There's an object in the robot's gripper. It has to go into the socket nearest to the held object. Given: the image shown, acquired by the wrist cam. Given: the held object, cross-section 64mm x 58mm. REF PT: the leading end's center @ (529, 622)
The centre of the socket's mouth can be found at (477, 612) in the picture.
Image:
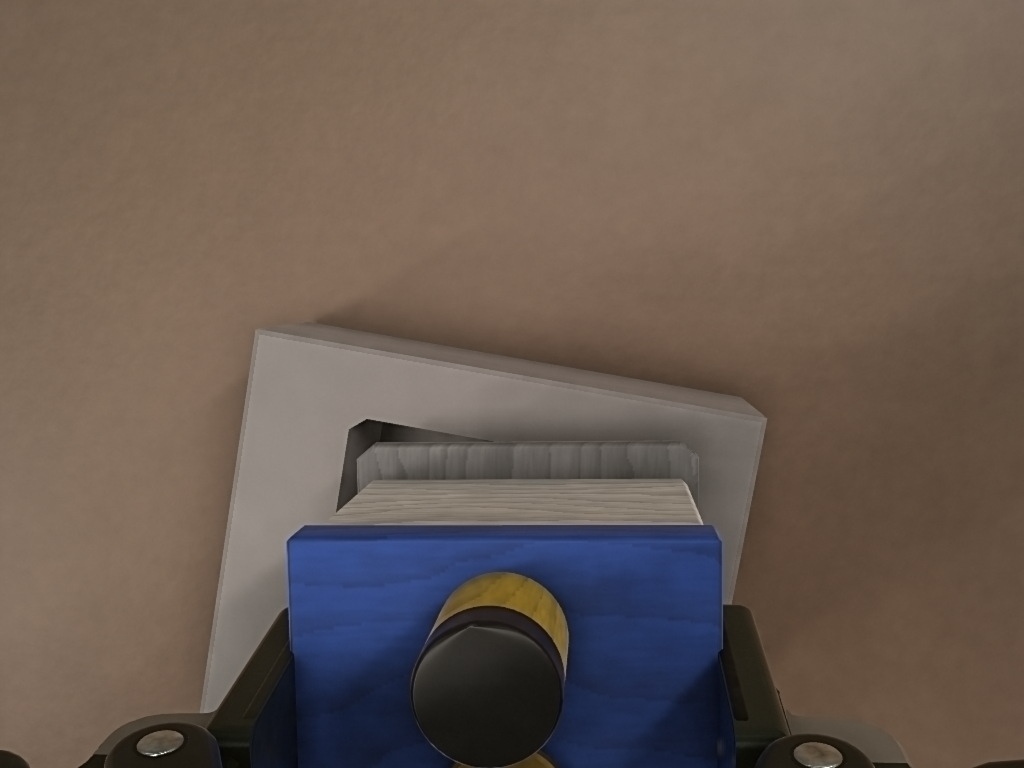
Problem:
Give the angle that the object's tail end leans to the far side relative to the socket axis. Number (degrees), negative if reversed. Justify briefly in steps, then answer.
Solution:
If it were straight, the object would be seen about 17° from end-on
It's seen about 17° from end-on
Its tail end leans 17 - 17 = 0°
Answer: 0
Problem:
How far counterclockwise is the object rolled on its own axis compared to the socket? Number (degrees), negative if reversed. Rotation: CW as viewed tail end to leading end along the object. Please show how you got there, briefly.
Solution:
Across its leading end, its midline runs from (365, 621) to (697, 623)
Matched to the socket, that would run from (367, 592) to (694, 653)
So it's rolled about 11° counterclockwise
Answer: 11
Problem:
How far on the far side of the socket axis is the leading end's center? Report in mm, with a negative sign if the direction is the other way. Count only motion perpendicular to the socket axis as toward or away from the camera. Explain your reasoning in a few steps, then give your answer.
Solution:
Leading end at (529, 622), socket at (477, 612)
Gap along the axis ≈ 16.2 mm
Pushed straight in, it lands at (534, 597)
Its miss has a component of 30.8 px to the near side
Scale that way ≈ 5.16 px/mm
Offset = 30.8 / 5.16 = 6.0 mm
Answer: -6.0
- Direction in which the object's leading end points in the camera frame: [0.08, -0.09, 0.99]
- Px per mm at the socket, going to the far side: 5.1
